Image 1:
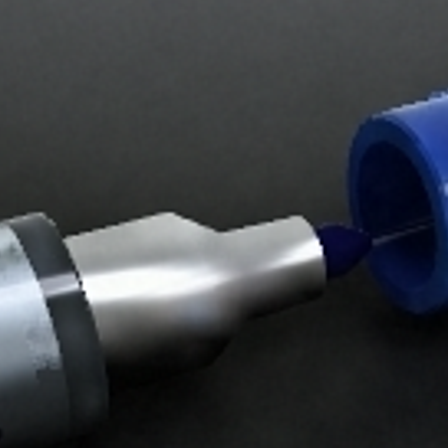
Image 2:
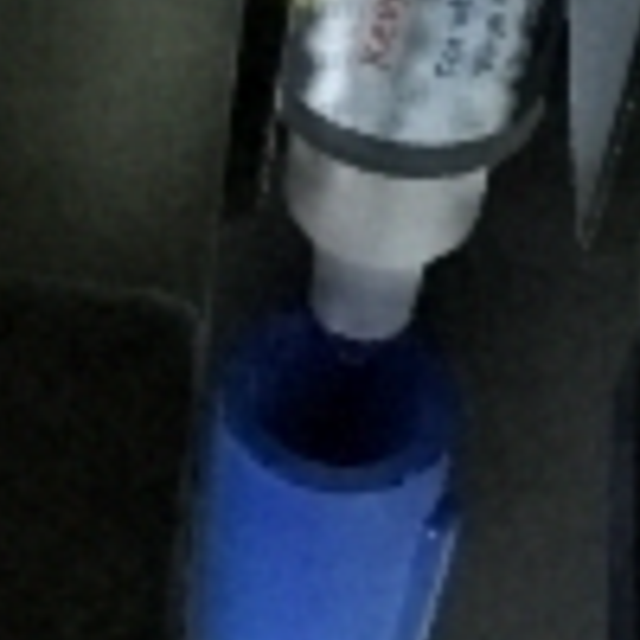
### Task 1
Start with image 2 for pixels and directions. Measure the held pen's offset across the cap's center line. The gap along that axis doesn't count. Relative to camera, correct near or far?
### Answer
Near
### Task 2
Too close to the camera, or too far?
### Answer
Too far.
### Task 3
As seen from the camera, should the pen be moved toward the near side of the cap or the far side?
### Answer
near
